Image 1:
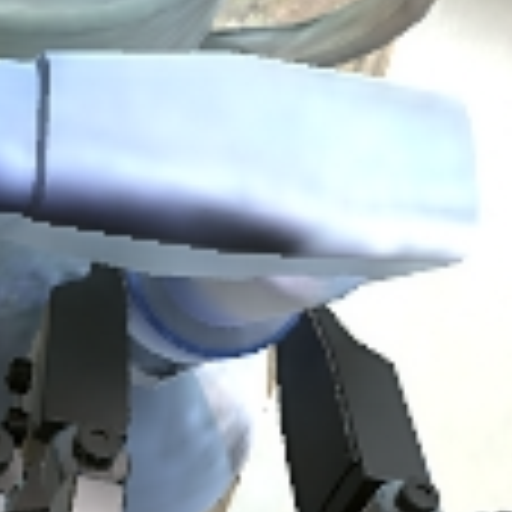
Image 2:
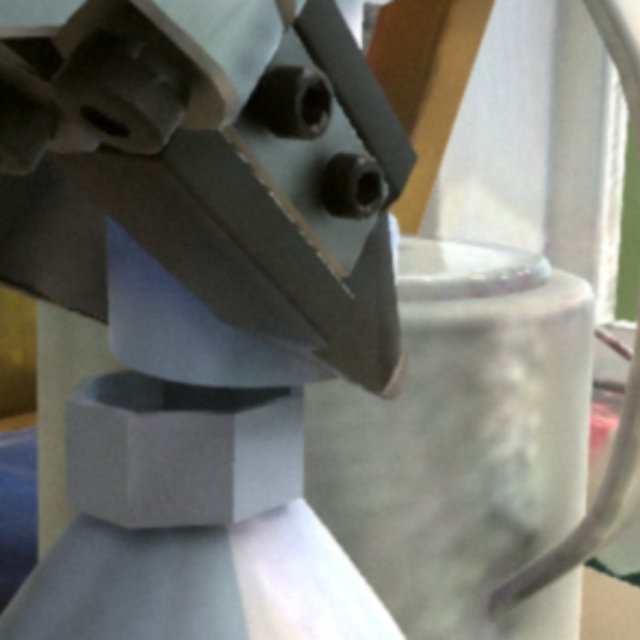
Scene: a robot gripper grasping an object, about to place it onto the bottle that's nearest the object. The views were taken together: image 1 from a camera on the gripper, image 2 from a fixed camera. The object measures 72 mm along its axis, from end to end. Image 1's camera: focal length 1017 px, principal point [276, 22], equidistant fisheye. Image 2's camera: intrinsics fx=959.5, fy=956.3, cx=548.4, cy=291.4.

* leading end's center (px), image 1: [194, 272]
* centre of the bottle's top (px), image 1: [158, 305]
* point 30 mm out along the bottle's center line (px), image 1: [201, 262]
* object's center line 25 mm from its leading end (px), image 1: [244, 250]
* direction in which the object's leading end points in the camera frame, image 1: [-0.37, 0.35, 0.86]
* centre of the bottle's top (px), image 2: [192, 386]
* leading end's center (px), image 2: [256, 339]
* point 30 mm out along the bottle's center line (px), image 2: [193, 127]
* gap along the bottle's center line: 5.3 mm
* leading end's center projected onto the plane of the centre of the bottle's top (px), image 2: [256, 381]
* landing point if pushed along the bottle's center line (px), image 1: [187, 279]

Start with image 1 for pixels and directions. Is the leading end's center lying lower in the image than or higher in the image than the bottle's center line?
higher

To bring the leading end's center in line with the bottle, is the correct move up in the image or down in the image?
down

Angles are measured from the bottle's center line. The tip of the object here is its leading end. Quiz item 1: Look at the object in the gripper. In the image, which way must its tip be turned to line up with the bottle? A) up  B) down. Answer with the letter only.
B

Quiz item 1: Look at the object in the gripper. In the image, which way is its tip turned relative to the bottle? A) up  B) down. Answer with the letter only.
A

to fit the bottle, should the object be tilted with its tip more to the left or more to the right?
right

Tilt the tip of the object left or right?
Right

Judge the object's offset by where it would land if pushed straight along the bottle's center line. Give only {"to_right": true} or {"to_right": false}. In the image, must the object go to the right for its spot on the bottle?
{"to_right": false}

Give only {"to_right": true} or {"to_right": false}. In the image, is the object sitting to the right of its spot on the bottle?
{"to_right": true}

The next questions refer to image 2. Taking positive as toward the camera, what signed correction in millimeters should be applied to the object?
+1.9 mm

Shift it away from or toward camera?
Toward
